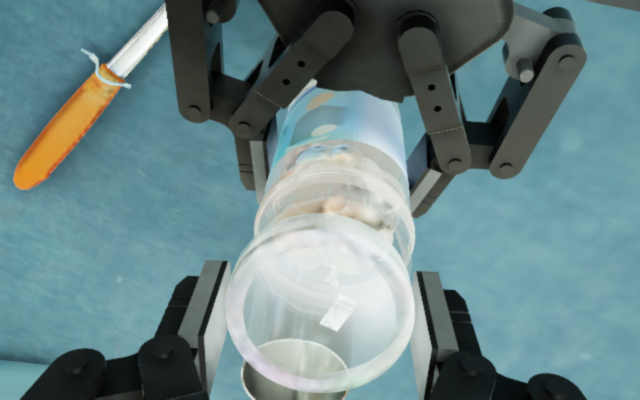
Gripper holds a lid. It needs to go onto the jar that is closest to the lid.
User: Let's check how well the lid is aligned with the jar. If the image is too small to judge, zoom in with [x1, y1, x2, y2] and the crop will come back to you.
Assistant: [210, 60, 550, 400]
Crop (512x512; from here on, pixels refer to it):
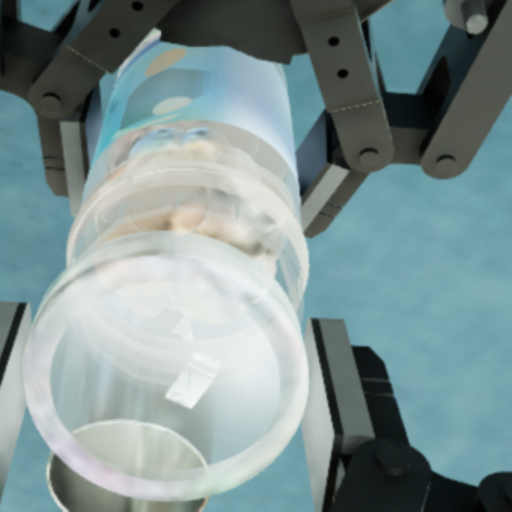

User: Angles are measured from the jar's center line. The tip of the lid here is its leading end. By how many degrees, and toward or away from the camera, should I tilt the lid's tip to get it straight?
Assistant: 10 degrees, toward the camera.

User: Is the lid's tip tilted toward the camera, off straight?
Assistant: No.

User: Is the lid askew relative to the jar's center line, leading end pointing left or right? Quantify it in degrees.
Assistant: 0 degrees

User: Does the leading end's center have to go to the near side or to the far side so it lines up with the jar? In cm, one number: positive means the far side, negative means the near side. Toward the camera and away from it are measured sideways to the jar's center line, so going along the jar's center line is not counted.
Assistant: -0.3

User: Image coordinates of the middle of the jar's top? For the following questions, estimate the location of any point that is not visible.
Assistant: (180, 303)

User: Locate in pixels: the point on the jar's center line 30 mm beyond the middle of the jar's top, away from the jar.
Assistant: (172, 400)

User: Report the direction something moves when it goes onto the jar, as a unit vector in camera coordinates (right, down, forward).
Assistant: [0.06, -0.51, 0.86]

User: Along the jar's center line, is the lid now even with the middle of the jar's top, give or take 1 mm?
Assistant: No

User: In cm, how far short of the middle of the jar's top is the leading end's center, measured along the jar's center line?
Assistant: 1.4 cm

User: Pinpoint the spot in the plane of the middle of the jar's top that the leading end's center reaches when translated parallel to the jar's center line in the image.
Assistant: (170, 313)
